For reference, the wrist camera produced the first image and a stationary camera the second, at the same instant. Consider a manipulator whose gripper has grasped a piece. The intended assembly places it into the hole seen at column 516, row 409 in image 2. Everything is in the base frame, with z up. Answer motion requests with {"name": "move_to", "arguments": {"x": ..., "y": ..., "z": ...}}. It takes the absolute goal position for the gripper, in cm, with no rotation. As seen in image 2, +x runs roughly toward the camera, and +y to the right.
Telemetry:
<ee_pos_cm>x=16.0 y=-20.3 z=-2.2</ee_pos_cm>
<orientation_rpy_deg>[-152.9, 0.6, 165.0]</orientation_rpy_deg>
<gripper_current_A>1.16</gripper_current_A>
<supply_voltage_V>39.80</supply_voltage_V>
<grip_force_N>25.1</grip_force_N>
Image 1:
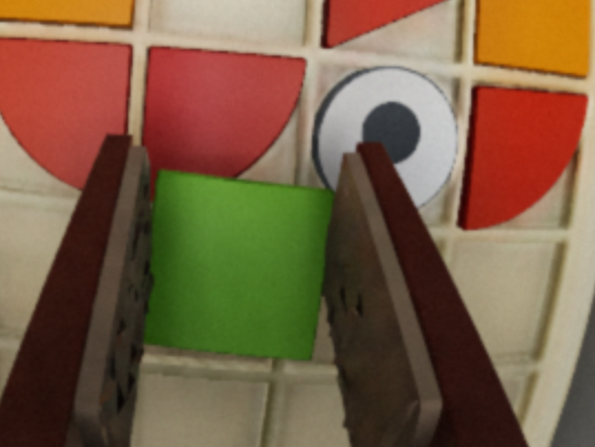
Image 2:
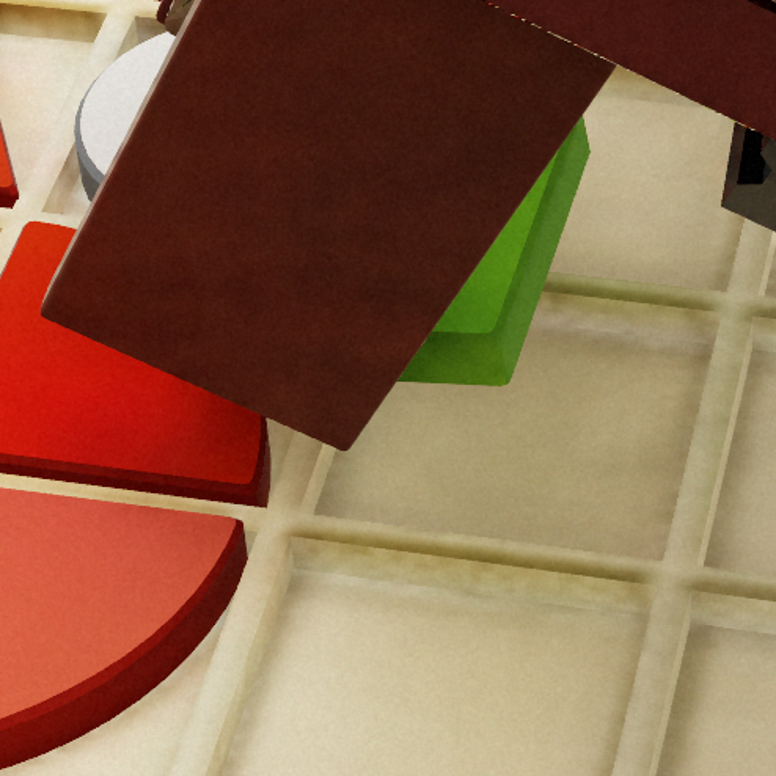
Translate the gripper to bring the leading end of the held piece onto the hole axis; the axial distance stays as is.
{"name": "move_to", "arguments": {"x": 16.7, "y": -19.4, "z": -2.2}}
